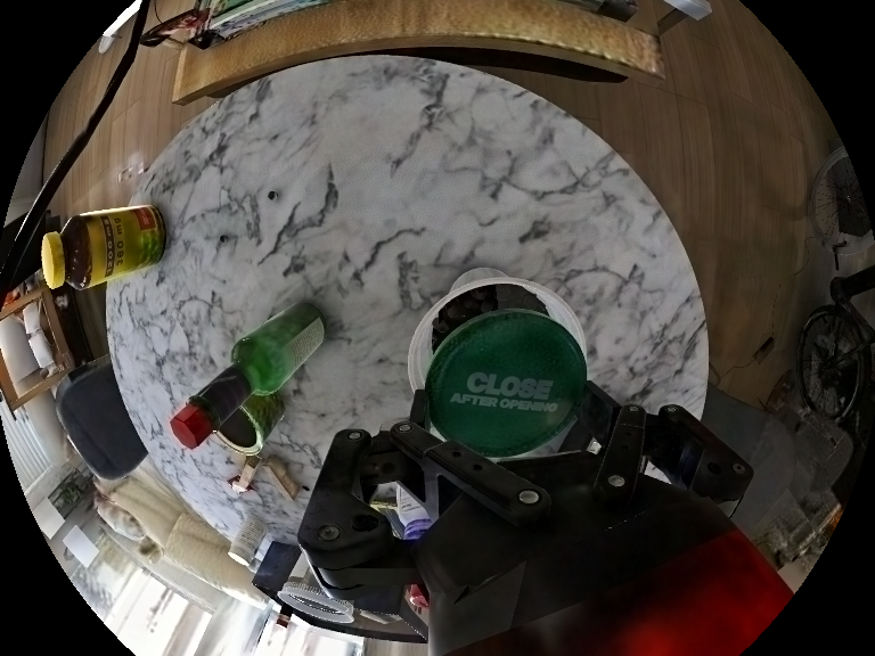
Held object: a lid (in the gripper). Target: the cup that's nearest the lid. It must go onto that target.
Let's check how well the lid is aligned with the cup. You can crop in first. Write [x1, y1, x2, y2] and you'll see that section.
[350, 210, 650, 510]
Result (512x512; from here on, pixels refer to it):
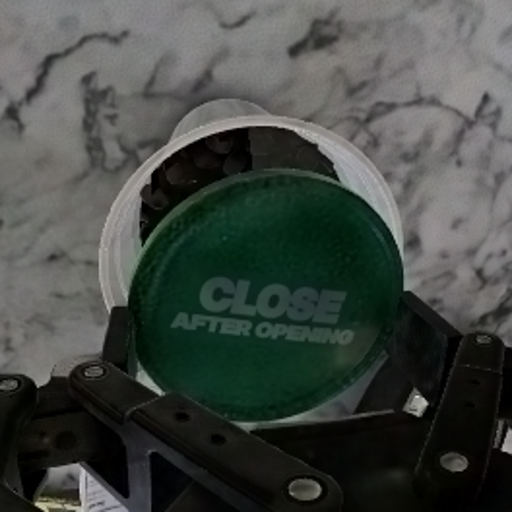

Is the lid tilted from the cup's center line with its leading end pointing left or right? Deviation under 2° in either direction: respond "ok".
left

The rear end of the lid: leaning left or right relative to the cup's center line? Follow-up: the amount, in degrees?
right, 3.6°

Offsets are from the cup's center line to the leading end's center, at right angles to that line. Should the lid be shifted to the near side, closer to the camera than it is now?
Yes

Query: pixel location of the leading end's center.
[267, 304]

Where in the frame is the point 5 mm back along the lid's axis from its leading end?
[271, 312]

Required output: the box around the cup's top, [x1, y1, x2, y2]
[99, 119, 404, 393]

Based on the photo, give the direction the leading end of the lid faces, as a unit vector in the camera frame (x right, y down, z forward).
[0.01, -0.32, 0.95]

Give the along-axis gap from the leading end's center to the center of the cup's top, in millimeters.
3.4 mm

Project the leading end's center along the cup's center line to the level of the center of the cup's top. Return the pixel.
[266, 298]

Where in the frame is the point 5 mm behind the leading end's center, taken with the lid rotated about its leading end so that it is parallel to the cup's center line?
[270, 313]
